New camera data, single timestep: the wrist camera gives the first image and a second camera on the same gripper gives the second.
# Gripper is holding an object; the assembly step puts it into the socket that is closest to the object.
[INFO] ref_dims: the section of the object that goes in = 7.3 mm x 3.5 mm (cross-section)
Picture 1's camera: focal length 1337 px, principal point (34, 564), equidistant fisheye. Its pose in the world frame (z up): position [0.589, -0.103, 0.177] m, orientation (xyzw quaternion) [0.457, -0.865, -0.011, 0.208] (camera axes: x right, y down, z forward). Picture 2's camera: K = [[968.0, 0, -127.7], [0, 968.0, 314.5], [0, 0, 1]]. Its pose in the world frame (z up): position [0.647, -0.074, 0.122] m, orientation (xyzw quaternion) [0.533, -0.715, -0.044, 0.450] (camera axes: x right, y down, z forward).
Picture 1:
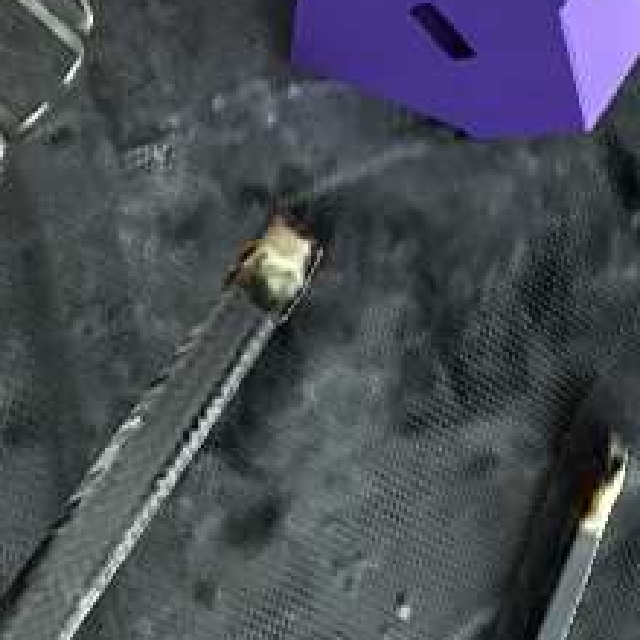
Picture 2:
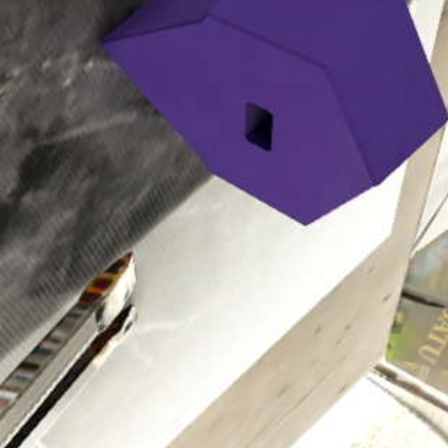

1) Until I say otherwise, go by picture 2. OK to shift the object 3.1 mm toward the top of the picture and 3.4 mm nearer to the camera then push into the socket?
Not yet. That move goes the wrong way. Tilt the object's rear end 6° toward the top of the picture and 6° further from the camera, pivoting on its leading end. Twist it 3° clockwise, as seen from its rear end. Move the object 3.1 mm toward the top of the picture and 3.4 mm further from the camera. Then guide it straight in.
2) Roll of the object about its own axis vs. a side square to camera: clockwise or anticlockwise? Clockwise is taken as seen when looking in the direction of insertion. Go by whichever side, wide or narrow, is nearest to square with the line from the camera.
anticlockwise
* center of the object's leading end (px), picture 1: (303, 228)
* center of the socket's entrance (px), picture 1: (442, 31)
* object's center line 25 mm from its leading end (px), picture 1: (178, 411)
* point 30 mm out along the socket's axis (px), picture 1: (303, 220)
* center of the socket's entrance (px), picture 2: (258, 126)
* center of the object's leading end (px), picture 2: (133, 265)
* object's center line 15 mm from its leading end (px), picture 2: (72, 335)
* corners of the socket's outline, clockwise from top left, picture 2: (245, 99), (273, 113), (270, 153), (244, 139)
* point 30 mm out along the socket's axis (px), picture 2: (124, 245)
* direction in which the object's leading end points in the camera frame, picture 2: [0.66, -0.69, 0.29]
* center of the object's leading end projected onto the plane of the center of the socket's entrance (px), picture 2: (282, 132)
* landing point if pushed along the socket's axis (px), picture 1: (457, 18)
